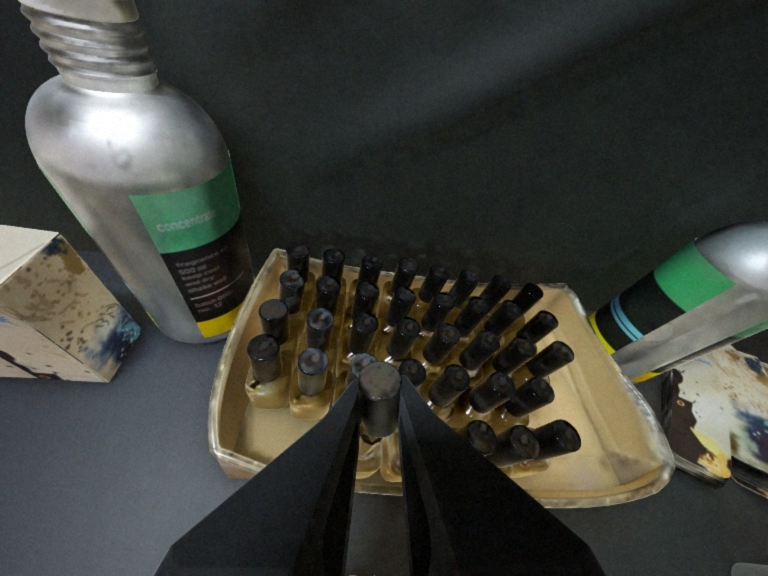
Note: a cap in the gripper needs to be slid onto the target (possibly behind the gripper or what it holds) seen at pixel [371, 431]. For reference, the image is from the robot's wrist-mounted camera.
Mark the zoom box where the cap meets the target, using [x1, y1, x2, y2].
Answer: [330, 340, 450, 460]
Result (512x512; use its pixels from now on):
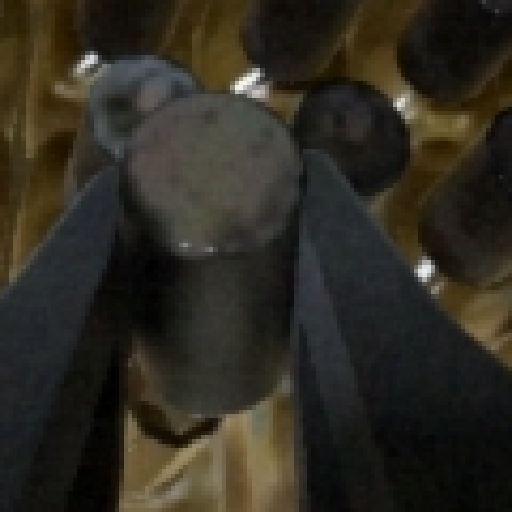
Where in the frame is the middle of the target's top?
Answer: [176, 388]
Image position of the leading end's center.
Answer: [214, 337]
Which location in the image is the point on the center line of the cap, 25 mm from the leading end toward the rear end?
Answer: [212, 195]
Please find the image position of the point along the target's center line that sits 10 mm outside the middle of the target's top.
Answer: [193, 364]
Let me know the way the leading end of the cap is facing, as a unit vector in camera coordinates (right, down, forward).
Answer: [0.00, 0.78, 0.63]
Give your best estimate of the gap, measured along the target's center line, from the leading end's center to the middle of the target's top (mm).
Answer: 19.9 mm
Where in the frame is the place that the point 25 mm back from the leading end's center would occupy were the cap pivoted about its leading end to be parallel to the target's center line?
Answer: [277, 250]
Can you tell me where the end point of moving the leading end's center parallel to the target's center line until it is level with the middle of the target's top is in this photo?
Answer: [177, 388]
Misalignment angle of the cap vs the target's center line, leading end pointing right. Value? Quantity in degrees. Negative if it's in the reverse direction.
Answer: 12
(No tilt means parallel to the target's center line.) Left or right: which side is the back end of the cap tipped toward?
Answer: Left
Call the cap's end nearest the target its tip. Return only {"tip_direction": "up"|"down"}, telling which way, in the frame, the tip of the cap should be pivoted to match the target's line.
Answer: {"tip_direction": "up"}
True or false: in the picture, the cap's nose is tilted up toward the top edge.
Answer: False
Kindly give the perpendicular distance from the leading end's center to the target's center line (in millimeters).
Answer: 0.1 mm
